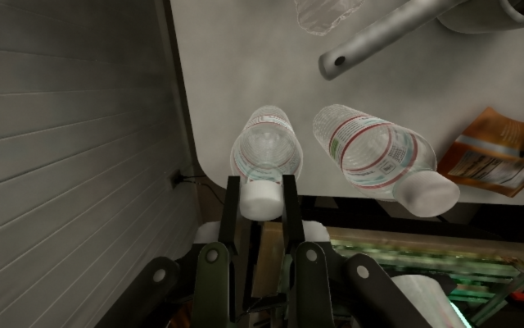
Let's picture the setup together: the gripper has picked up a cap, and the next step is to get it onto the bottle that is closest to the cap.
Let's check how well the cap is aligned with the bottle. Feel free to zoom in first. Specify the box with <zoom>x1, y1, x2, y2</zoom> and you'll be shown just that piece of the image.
<zoom>210, 130, 310, 230</zoom>
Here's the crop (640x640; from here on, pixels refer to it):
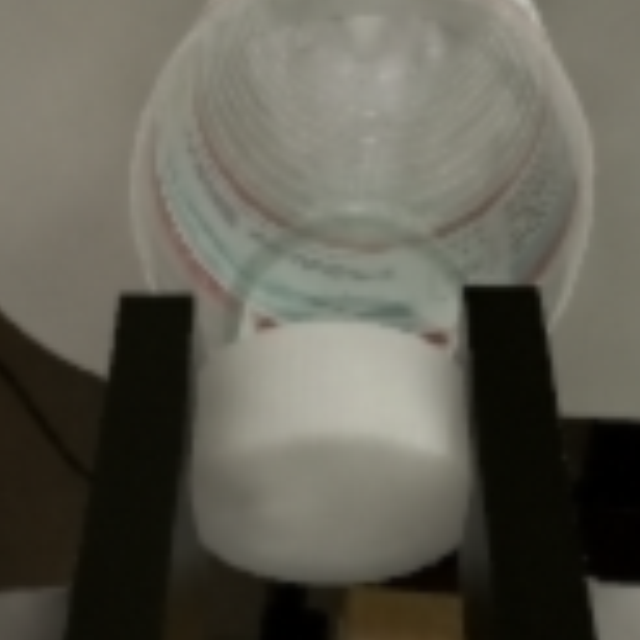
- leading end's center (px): (330, 411)
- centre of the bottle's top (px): (352, 339)
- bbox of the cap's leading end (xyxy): [186, 320, 474, 487]
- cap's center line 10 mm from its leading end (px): (331, 507)
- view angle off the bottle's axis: 32°
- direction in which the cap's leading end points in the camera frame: [0.00, -0.72, 0.70]
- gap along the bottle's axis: 12.9 mm
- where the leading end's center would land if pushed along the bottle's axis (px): (337, 338)
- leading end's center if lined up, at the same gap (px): (347, 413)
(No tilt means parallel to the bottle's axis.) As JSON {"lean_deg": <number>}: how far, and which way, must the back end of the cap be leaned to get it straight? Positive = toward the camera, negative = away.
{"lean_deg": 20}
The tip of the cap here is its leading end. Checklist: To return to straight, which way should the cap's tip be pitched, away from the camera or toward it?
The tip should be pitched 20° away from the camera.
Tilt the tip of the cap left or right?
Right
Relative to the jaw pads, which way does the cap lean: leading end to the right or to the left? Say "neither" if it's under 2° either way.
neither
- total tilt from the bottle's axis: 20°
